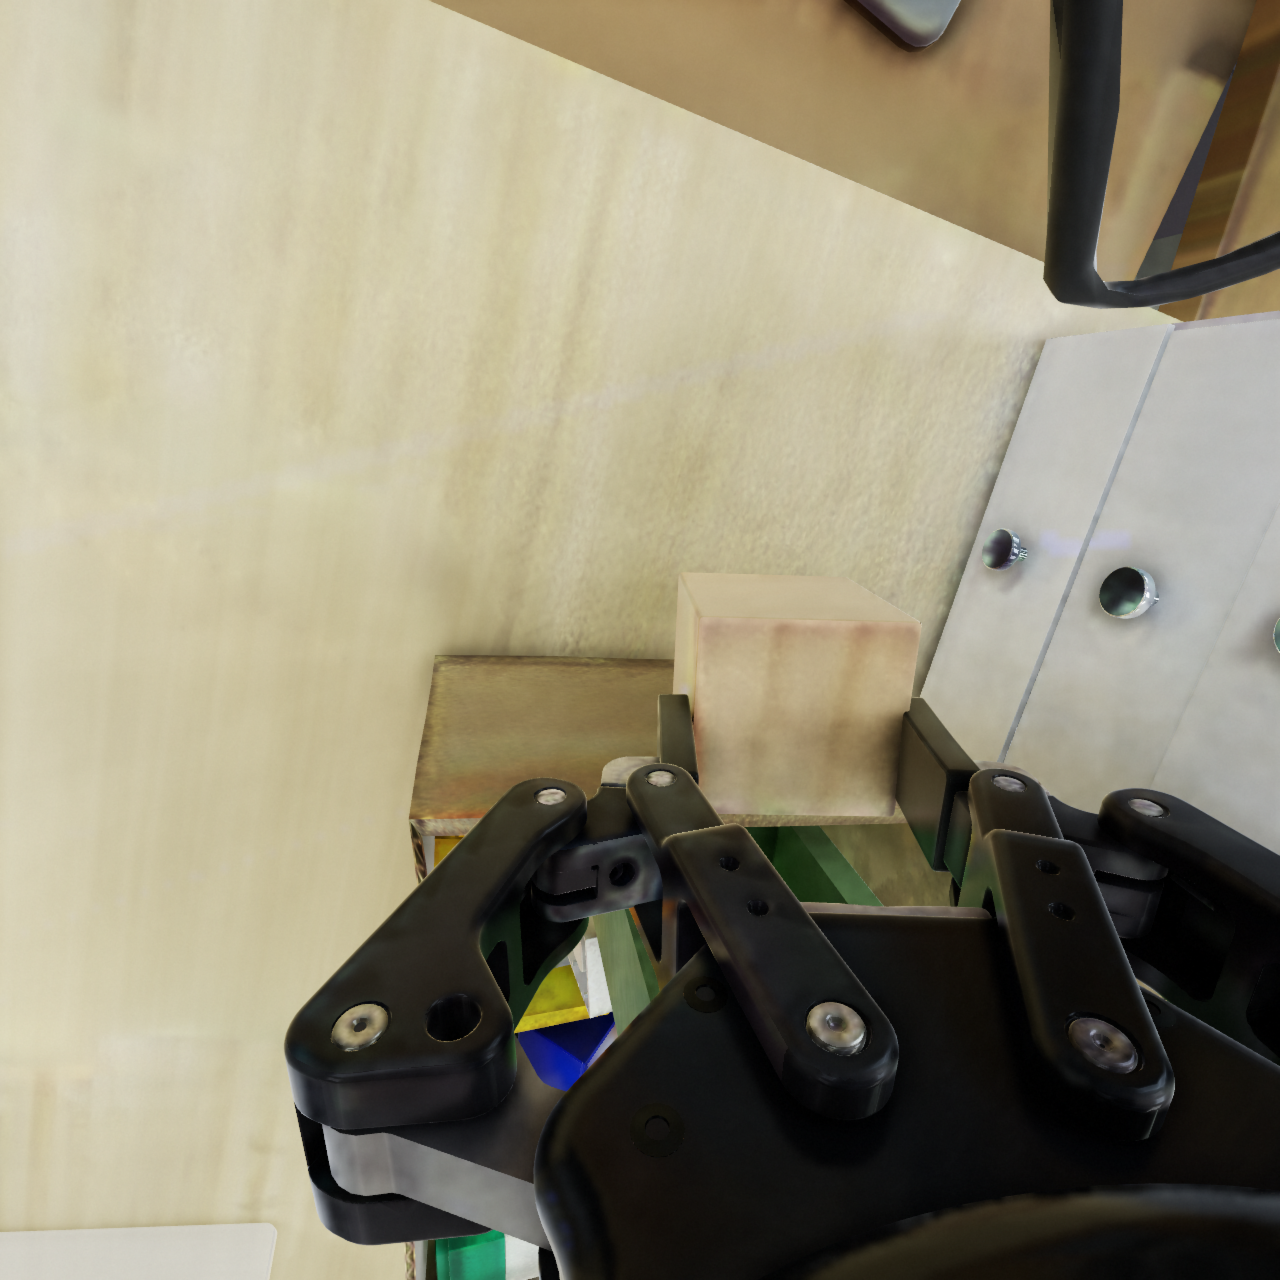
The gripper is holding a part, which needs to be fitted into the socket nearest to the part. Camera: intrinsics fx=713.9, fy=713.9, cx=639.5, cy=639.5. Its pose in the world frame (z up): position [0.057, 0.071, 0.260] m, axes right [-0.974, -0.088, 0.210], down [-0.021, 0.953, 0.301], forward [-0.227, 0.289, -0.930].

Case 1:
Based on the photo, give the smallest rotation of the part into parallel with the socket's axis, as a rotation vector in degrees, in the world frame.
[-2, 0, -3]

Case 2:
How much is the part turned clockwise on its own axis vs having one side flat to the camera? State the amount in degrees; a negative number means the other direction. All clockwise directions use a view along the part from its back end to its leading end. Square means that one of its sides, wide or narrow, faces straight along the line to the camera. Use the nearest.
-14

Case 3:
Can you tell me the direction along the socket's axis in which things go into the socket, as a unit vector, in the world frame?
[0.00, 1.00, 0.00]

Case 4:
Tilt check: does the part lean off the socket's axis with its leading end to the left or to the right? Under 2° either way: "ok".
right

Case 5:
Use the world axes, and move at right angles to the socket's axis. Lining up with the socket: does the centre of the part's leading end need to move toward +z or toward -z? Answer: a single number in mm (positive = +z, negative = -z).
-6.0

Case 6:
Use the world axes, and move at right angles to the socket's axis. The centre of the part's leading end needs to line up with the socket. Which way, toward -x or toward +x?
+x

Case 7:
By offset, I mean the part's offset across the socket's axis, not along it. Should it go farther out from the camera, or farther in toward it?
Farther out from the camera, 4.4 mm.

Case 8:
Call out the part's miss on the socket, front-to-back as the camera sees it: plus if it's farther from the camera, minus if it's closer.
-4.4 mm

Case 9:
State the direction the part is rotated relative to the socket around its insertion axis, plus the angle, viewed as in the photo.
clockwise, 10°
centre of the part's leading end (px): [768, 766]
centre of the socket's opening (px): [736, 863]
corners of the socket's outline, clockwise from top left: [633, 816], [780, 812], [860, 921], [675, 933]
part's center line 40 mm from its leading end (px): [782, 618]
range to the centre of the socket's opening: 21.3 cm
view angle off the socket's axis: 57°
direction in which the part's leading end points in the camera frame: [-0.03, 0.96, 0.27]
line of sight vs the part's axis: 65°
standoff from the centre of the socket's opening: 33.5 mm
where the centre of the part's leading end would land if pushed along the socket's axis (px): [751, 876]
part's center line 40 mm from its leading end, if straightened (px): [791, 619]
